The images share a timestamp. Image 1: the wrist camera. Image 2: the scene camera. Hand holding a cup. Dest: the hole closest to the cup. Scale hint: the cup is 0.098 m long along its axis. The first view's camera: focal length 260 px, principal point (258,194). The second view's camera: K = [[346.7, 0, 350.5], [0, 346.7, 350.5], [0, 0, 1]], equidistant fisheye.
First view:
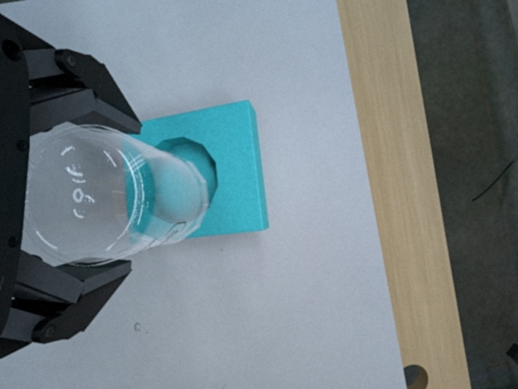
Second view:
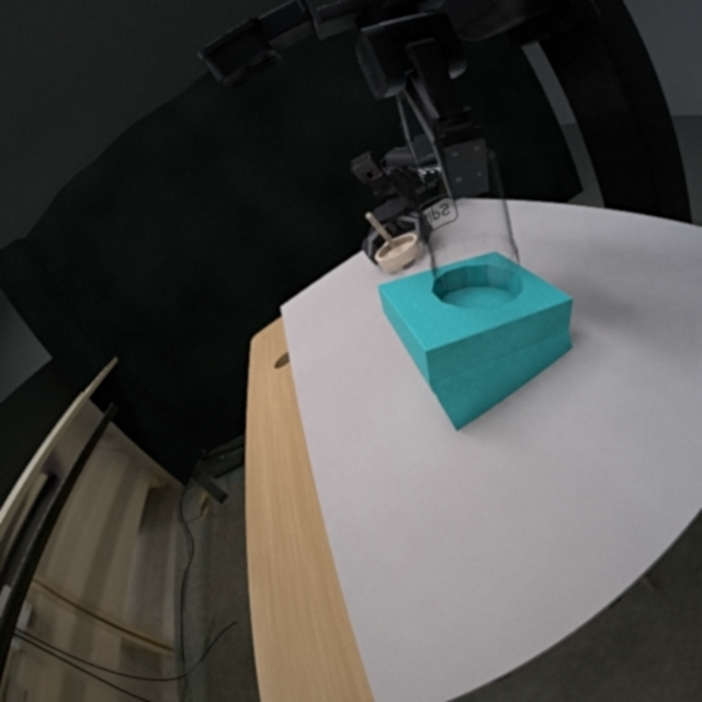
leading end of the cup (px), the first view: (165,198)
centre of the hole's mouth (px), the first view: (176,180)
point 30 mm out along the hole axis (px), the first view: (156,176)
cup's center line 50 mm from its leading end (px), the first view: (133,197)
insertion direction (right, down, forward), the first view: [0.20, 0.04, 0.98]
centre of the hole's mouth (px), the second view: (477,284)
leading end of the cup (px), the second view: (476,268)
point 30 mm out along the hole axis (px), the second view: (475,249)
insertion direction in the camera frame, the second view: [0.24, 0.79, 0.57]
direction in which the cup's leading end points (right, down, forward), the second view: [0.37, 0.75, 0.55]
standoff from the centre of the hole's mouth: 5.9 mm
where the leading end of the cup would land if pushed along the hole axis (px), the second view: (477,274)
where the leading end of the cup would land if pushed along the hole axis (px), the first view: (169,198)

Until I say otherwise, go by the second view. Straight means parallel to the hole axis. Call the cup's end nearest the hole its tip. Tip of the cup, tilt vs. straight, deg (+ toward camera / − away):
-3°

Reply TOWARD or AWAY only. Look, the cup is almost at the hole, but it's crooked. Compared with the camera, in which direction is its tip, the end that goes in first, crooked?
AWAY

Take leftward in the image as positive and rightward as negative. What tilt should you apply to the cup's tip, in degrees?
7°

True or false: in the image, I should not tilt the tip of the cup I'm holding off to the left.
False

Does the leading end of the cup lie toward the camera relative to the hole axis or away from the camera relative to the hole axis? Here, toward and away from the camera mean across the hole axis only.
away

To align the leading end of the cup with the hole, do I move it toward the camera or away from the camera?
toward
